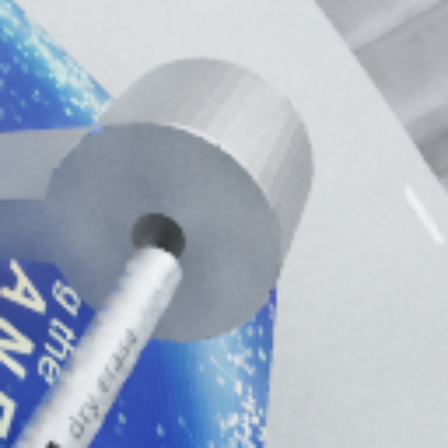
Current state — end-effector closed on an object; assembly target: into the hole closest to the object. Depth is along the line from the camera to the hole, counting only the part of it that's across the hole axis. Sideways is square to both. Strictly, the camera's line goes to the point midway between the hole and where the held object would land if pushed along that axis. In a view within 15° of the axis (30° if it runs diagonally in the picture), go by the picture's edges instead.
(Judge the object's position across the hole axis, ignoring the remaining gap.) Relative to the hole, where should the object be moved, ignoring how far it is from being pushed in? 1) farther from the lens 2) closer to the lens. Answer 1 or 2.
1

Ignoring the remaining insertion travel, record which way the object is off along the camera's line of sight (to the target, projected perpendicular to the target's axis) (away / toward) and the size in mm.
Toward, 10.6 mm

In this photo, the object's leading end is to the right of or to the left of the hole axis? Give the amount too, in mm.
right, 2.8 mm

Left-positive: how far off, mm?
-2.8 mm

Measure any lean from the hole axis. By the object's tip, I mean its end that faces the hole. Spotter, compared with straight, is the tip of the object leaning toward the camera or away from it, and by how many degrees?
Toward the camera, 9°

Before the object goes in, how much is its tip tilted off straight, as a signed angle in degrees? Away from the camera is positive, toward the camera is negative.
-9°

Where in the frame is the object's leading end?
(157, 266)

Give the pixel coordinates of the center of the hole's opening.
(158, 238)

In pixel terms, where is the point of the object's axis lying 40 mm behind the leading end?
(63, 424)

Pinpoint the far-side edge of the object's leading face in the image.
(147, 283)

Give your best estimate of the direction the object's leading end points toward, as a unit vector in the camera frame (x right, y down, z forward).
[0.42, -0.65, 0.64]

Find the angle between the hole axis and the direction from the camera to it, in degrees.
34 degrees

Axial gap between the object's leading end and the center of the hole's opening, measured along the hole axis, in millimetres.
23.9 mm

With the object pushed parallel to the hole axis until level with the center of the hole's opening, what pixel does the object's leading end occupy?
(192, 208)

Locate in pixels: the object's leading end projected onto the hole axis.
(120, 298)

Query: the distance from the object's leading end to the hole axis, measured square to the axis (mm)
11.0 mm
